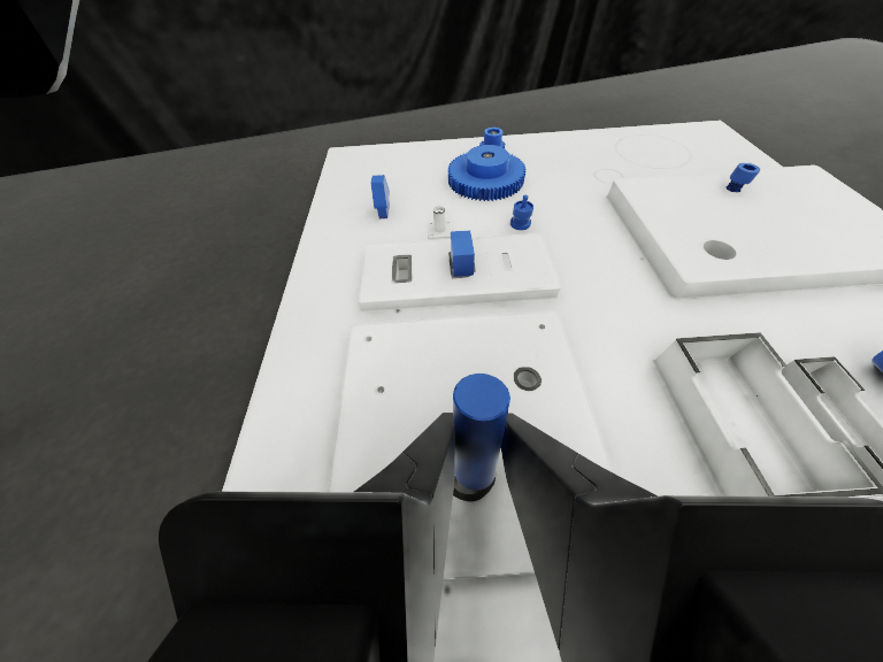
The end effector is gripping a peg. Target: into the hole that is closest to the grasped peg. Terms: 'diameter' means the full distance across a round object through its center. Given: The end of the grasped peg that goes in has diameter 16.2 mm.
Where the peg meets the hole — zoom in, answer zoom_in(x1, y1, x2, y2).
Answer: zoom_in(400, 370, 550, 520)
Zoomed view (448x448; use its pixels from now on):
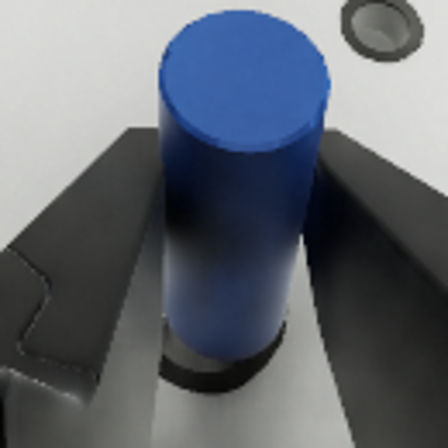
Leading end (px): [223, 297]
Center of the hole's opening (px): [204, 300]
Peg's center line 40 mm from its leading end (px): [237, 128]
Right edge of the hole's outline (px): [270, 299]
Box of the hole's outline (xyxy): [140, 233, 269, 371]
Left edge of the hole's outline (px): [139, 300]
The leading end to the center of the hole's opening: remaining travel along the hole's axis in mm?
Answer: Unclear from nearly end-on: probably 0 to 12 mm. A side view would help.
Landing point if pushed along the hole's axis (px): [222, 301]
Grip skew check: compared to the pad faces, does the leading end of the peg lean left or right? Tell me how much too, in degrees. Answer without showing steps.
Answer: Right, 1 deg
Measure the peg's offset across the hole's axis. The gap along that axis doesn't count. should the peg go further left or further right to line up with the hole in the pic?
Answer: further left
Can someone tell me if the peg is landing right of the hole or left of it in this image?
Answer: It's landing right of it.
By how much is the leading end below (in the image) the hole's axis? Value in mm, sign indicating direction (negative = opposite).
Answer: +0.1
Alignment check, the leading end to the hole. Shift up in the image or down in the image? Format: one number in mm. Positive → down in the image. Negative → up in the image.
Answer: -0.1
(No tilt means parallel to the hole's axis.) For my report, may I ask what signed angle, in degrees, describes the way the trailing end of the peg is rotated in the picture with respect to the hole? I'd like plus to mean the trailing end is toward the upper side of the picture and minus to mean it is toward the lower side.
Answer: +12°
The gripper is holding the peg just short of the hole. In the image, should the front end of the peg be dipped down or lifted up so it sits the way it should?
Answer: up
